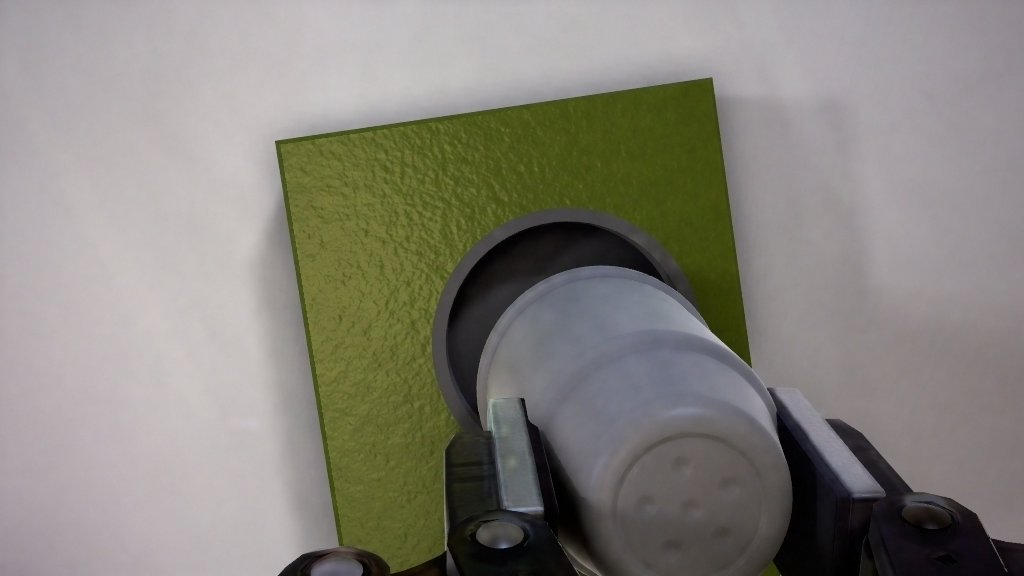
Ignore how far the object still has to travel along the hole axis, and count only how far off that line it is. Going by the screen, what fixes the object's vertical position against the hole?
Bring it higher

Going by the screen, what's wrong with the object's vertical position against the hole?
It's low

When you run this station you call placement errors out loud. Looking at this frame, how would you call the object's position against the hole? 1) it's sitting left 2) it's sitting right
2

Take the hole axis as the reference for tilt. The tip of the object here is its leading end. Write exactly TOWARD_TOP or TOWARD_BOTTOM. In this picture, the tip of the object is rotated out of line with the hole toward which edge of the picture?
TOWARD_TOP

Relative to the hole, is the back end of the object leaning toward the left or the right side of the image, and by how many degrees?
Toward the right side, 3 degrees

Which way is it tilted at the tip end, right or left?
left
